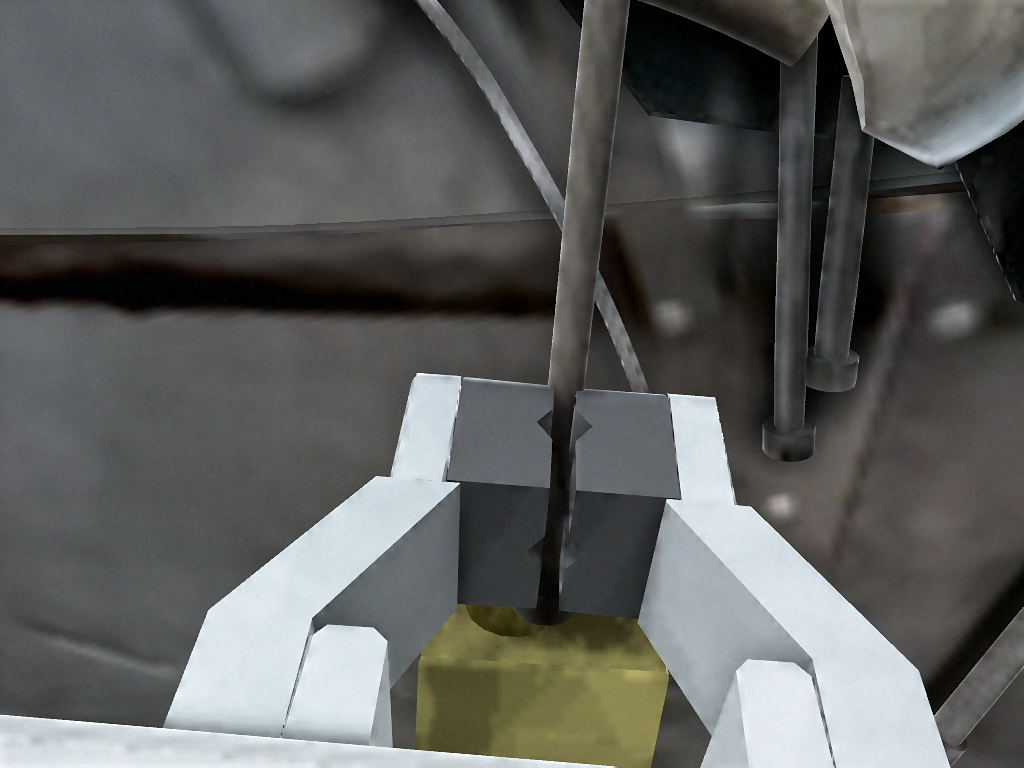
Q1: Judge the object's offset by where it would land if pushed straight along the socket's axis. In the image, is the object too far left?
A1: No

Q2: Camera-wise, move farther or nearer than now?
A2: Farther

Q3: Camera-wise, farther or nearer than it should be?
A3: Nearer
